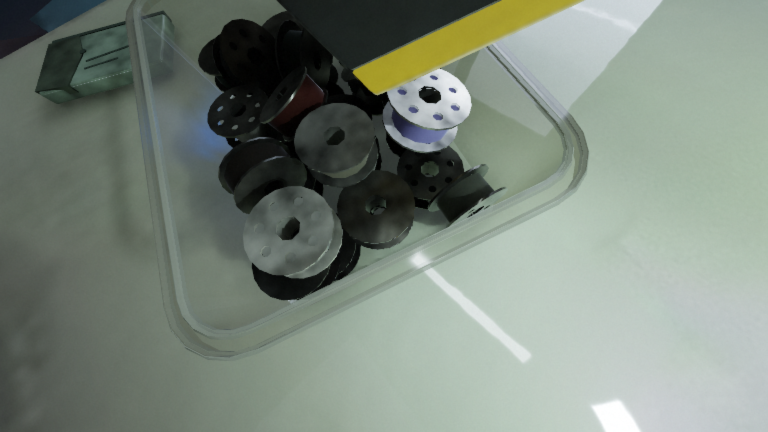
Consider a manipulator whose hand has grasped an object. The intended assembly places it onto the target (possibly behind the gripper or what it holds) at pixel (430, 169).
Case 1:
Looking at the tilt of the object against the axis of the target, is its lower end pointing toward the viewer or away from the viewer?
Toward
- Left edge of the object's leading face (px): (382, 112)
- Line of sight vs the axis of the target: 30 deg
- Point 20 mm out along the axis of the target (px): (438, 126)
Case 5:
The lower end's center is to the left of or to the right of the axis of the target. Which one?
Left
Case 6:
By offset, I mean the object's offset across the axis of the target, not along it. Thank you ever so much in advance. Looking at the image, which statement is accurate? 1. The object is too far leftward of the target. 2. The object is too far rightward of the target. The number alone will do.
1
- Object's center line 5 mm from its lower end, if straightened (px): (421, 108)
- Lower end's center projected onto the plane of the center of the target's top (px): (417, 150)
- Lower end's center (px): (419, 121)
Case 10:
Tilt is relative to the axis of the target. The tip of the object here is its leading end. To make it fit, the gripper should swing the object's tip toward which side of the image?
Right
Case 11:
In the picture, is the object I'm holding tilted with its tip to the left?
Yes
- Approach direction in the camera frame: [0.08, 0.32, 0.94]
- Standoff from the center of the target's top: 13.6 mm
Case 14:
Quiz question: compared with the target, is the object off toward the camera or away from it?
Away from it
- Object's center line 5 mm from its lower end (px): (425, 107)
